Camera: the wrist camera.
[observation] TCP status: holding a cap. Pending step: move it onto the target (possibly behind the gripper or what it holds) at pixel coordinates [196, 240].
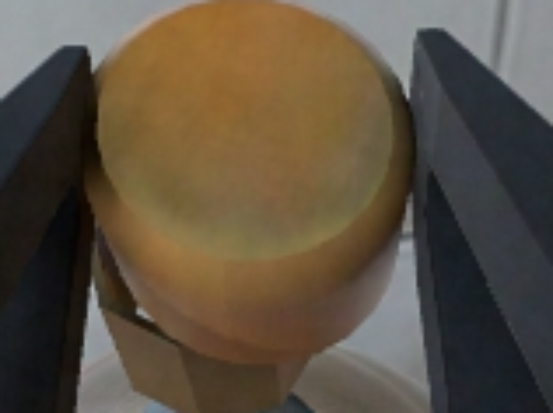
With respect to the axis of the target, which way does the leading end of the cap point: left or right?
Left
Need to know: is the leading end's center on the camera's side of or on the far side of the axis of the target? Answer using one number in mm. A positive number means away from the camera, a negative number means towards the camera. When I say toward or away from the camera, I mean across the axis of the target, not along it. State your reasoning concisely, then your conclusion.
Leading end at [256, 229], target at [196, 240]
Gap along the axis ≈ 3.4 mm
Pushed straight on, it lands at [258, 244]
Its miss has a component of 14.2 px towards the camera
Scale that way ≈ 6.98 px/mm
Offset = 14.2 / 6.98 = 2.0 mm
Answer: -2.0
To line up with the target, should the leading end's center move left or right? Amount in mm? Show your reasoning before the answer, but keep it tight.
Leading end at [256, 229], target at [196, 240]
Gap along the axis ≈ 3.4 mm
Pushed straight on, it lands at [258, 244]
Its miss has a component of 60.8 px right
Scale that way ≈ 8.3 px/mm
Offset = 60.8 / 8.3 = 7.3 mm
Answer: Left, 7.3 mm
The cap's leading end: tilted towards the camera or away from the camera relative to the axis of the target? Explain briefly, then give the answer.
If it were straight, the cap would be seen about 32° from end-on
It's seen about 21° from end-on
Its upper end leans 32 - 21 = 11° towards the camera, so its leading end points away from the camera
Answer: Away
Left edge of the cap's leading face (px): [113, 250]
